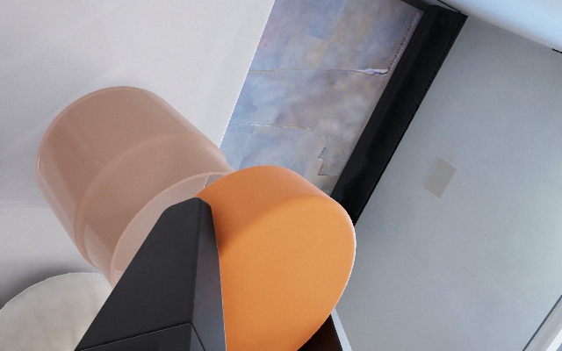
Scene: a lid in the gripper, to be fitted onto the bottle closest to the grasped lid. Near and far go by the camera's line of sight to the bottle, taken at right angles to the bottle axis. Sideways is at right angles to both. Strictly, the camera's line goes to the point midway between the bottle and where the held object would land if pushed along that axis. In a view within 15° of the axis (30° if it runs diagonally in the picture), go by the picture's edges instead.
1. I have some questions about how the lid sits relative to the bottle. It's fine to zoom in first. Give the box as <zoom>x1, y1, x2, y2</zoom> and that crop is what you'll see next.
<zoom>60, 11, 400, 351</zoom>
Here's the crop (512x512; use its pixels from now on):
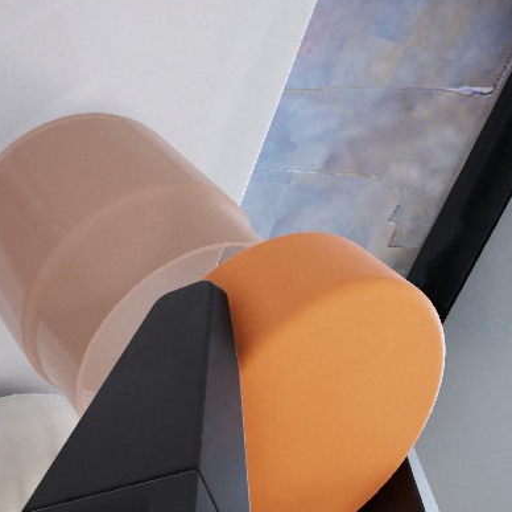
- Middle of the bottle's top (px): (197, 350)
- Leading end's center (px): (270, 371)
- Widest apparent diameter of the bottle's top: 258 px
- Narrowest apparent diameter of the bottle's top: 158 px
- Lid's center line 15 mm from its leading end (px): (318, 418)
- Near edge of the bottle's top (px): (134, 285)
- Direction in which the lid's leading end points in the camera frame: [-0.60, -0.43, 0.67]
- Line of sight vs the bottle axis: 51.9 degrees
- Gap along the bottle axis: 15 mm
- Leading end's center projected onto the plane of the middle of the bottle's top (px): (225, 323)
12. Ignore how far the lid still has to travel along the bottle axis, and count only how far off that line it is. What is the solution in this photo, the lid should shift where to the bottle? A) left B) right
A
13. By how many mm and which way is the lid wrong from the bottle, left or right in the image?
7 mm right
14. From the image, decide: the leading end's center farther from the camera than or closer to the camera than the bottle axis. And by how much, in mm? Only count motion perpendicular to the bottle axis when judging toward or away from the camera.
0 mm
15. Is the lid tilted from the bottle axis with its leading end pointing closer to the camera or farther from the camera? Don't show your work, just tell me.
Farther
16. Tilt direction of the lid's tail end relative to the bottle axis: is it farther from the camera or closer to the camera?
Closer
